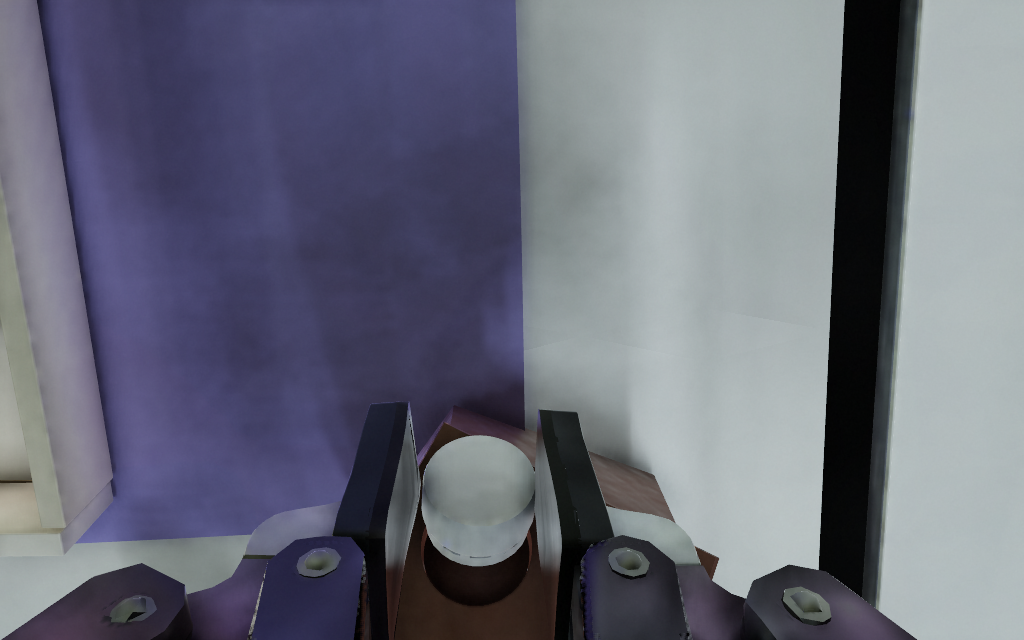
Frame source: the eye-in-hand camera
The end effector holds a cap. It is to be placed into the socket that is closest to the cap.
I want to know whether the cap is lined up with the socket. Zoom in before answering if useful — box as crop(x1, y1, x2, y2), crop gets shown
crop(350, 390, 600, 640)
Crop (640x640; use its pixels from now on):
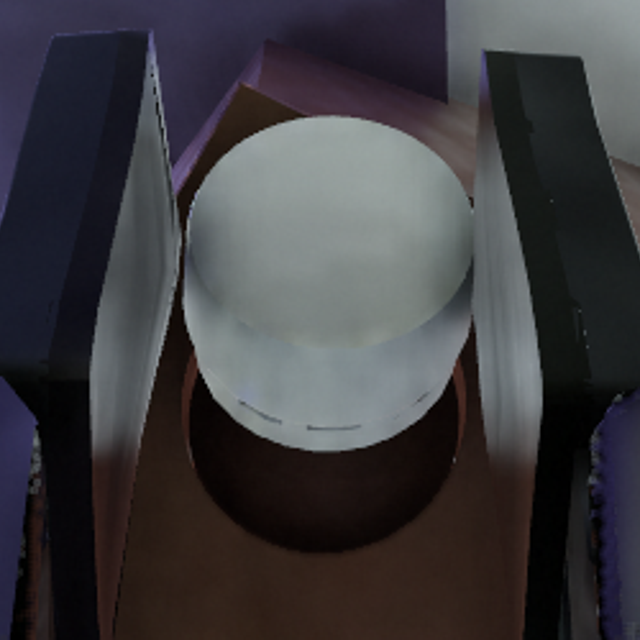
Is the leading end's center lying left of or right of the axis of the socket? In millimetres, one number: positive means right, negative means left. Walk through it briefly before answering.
Leading end at (327, 332), socket at (324, 400)
Gap along the axis ≈ 8.2 mm
Pushed straight in, it lands at (326, 353)
Its miss has a component of 1.5 px right
Scale that way ≈ 12.29 px/mm
Offset = 1.5 / 12.29 = 0.1 mm
Final answer: 0.1
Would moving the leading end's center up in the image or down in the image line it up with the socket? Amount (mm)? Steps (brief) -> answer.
Leading end at (327, 332), socket at (324, 400)
Gap along the axis ≈ 8.2 mm
Pushed straight in, it lands at (326, 353)
Its miss has a component of 47.0 px up in the image
Scale that way ≈ 12.65 px/mm
Offset = 47.0 / 12.65 = 3.7 mm
Final answer: down, 3.7 mm
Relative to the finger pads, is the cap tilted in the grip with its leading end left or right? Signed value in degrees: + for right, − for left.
-1
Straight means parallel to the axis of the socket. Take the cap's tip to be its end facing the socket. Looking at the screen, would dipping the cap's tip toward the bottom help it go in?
No
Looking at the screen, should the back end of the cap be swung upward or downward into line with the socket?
downward
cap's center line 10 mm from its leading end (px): (331, 253)
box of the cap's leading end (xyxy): [193, 224, 458, 452]
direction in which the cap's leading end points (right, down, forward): [-0.07, 0.77, 0.64]
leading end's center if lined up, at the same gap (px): (324, 381)
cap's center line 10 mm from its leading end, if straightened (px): (327, 302)
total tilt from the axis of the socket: 22°
